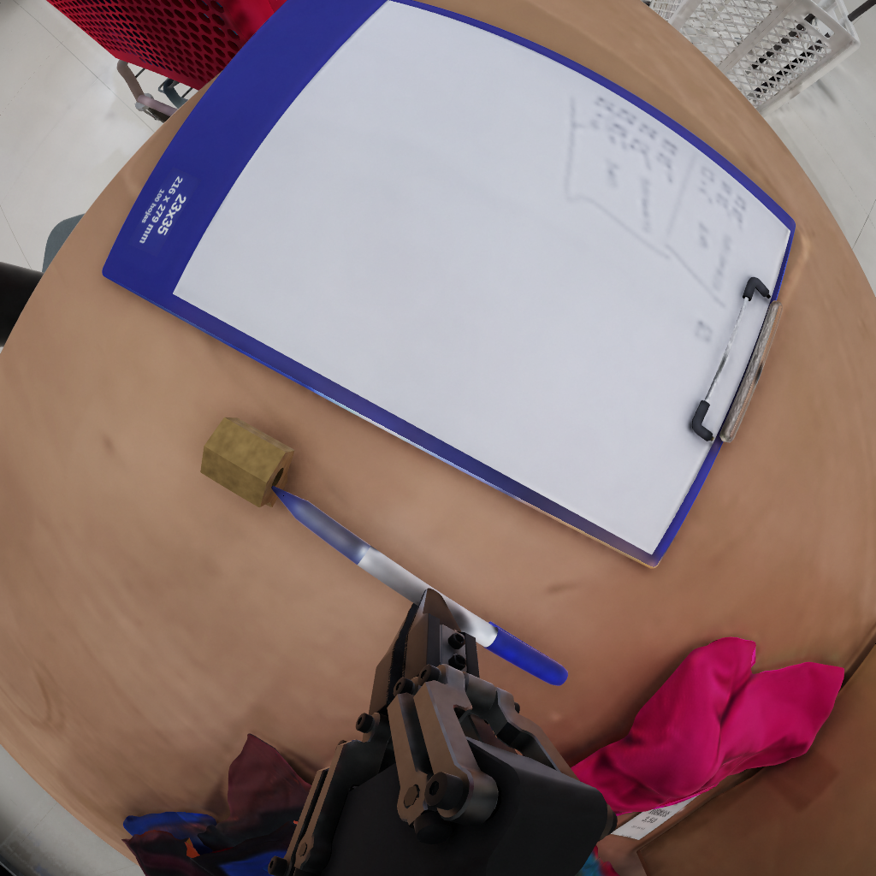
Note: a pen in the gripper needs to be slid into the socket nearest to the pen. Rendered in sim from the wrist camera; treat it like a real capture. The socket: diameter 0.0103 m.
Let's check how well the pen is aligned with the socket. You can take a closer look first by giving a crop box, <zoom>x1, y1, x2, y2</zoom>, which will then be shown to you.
<zoom>240, 420, 350, 530</zoom>
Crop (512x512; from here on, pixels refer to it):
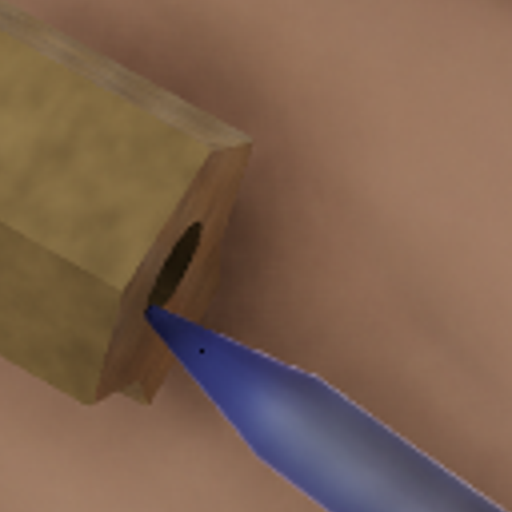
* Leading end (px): (148, 310)
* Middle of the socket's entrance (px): (173, 270)
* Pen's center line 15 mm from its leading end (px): (280, 411)
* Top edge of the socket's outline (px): (200, 220)
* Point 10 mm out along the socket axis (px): (267, 322)
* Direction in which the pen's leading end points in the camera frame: [-0.81, -0.59, -0.04]
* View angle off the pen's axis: 79°
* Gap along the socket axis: 0.0 cm
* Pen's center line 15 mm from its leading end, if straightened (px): (293, 390)
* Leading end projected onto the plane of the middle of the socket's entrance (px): (144, 308)
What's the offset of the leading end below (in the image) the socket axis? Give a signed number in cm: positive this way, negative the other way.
0.4
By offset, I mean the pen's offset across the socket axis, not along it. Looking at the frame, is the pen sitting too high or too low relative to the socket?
Too low
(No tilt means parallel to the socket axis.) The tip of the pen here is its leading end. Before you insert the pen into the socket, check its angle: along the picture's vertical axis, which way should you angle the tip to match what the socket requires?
Down
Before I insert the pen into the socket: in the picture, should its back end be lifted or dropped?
Lifted
